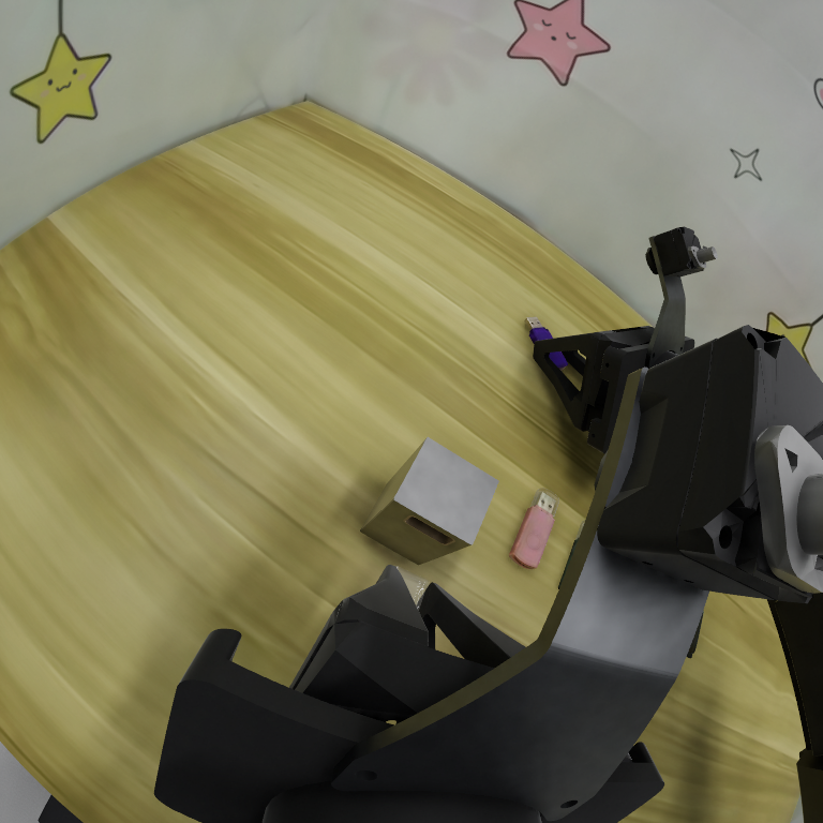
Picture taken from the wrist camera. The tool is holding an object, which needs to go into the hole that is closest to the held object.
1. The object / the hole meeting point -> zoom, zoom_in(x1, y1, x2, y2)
zoom_in(380, 480, 510, 610)
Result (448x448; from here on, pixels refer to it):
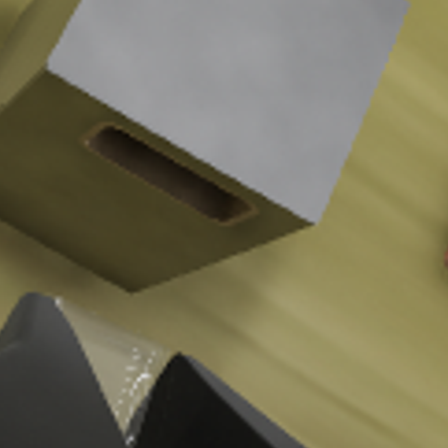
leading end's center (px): (99, 324)
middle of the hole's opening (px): (167, 175)
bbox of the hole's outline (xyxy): [82, 123, 256, 223]
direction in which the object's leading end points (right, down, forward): [0.31, -0.75, 0.58]
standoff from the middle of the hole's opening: 21.0 mm
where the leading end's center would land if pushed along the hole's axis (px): (174, 172)
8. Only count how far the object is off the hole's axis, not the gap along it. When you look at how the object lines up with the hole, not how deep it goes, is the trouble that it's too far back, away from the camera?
No
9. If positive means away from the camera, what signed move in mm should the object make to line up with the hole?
+2.0 mm
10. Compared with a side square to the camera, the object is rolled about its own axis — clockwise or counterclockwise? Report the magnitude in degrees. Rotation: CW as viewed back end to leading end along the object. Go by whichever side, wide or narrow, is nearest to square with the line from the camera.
clockwise, 23°
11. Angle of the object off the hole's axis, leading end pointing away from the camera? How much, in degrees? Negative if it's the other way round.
+2
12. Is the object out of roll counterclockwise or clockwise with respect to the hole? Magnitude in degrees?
clockwise, 8°
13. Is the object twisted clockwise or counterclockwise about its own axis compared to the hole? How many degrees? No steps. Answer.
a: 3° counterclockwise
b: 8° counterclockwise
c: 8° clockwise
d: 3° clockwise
c
